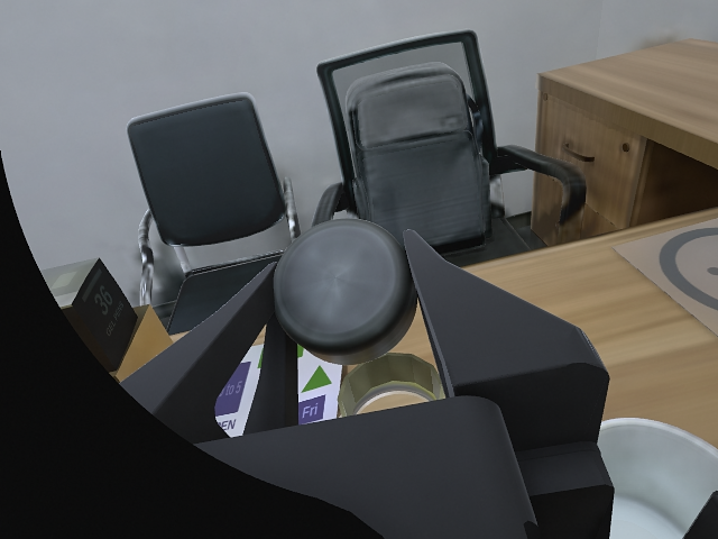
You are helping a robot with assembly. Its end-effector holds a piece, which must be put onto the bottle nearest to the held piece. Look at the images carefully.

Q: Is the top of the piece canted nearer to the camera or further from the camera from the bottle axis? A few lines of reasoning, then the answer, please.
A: If it were straight, the piece would be seen about 52° from end-on
It's seen about 24° from end-on
Its top leans 52 - 24 = 28° nearer to the camera, so its leading end points further from the camera
Final answer: Nearer
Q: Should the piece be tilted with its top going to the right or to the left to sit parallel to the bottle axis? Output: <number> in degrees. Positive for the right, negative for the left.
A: 8
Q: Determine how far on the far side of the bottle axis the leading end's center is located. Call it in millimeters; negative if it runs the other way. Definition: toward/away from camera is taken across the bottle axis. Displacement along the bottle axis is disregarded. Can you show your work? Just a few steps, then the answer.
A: Leading end at (351, 299), bottle at (390, 392)
Gap along the axis ≈ 31.0 mm
Pushed straight on, it lands at (368, 365)
Its miss has a component of 31.4 px further from the camera
Scale that way ≈ 2.28 px/mm
Offset = 31.4 / 2.28 = 13.8 mm
Final answer: 13.8
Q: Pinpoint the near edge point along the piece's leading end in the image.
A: (371, 361)
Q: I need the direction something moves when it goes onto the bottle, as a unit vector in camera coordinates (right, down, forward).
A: [0.18, 0.80, 0.57]
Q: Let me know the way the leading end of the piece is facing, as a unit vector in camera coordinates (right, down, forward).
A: [0.23, 0.39, 0.89]
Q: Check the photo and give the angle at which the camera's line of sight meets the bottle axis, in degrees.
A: 39 degrees
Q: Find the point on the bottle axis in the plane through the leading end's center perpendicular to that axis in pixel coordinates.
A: (375, 324)
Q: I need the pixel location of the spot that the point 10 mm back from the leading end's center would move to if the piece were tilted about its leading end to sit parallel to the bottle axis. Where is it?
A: (345, 273)
